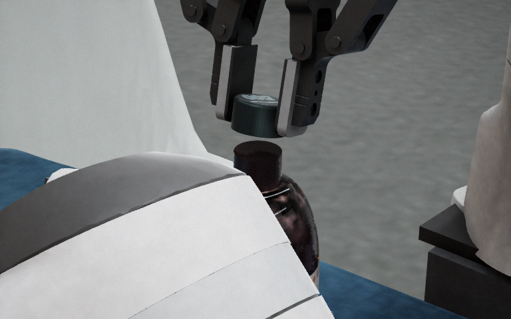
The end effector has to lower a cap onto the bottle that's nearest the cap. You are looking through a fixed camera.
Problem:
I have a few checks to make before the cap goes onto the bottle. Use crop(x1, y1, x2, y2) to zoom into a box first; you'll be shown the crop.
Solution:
crop(190, 70, 310, 190)
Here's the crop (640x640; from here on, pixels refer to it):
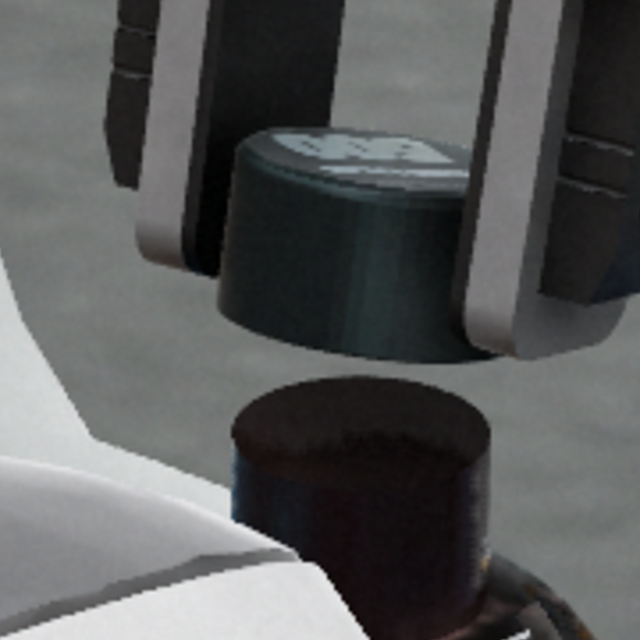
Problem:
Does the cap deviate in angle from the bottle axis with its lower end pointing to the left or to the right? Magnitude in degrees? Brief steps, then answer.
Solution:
Lower end at [366, 325]
10 mm back along its center line: [381, 219]
If it were straight, that would be at [367, 226]
The difference has a component of 13.1 px to the right
At about 10.95 px/mm, that's 13.1 / 10.95 = 1.2 mm
Its upper end leans asin(1.2 / 10) = 7° that way, so its lower end points to the left
Final answer: Left, 7 degrees
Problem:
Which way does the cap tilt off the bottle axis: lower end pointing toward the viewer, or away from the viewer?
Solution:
Toward
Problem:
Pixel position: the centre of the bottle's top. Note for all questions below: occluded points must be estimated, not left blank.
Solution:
[360, 431]
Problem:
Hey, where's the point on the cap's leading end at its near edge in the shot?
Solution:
[369, 360]
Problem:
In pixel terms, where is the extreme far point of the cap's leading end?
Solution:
[363, 291]
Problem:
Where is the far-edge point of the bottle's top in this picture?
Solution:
[361, 375]
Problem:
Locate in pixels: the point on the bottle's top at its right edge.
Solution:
[492, 433]
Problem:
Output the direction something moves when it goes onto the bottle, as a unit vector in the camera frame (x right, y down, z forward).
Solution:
[-0.01, 0.90, 0.44]
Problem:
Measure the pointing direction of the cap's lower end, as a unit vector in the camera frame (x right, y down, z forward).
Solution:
[-0.13, 0.96, 0.24]
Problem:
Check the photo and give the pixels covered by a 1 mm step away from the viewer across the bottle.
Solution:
4.7
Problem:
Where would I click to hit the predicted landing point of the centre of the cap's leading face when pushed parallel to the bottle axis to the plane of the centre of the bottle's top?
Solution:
[364, 429]
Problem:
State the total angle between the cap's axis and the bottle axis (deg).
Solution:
14 degrees
